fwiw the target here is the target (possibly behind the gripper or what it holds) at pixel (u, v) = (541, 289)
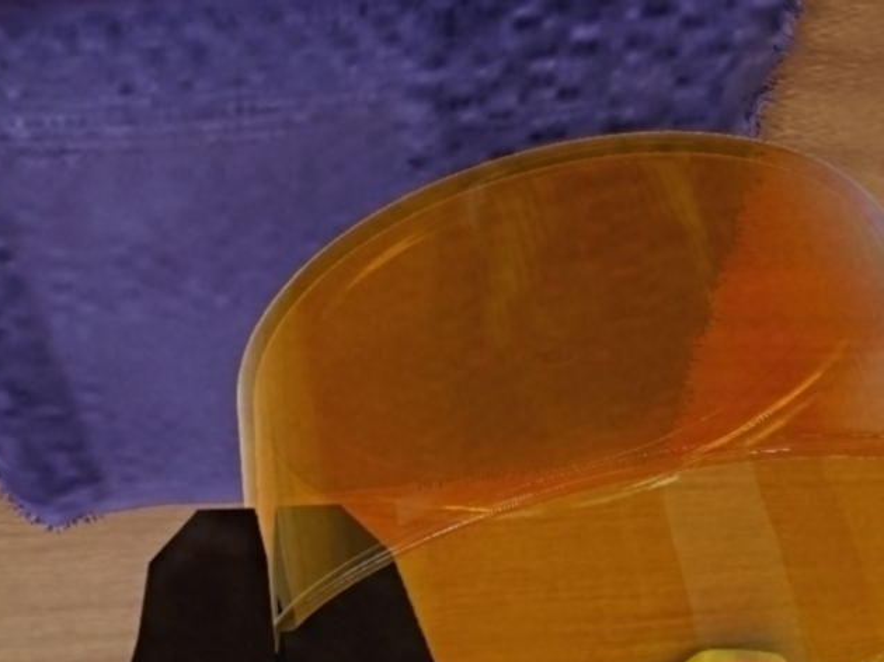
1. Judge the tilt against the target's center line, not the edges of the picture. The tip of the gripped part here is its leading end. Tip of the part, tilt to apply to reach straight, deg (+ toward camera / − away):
-3.6°
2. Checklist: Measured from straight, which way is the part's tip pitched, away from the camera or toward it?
The tip is pitched 3.6° toward the camera.
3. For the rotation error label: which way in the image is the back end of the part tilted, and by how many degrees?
Left, 1.8°
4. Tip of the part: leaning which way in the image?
Right
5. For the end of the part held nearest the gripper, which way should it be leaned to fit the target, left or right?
right
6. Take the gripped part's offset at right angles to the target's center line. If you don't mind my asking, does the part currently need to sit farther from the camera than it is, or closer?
closer
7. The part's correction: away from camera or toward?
Toward the camera.
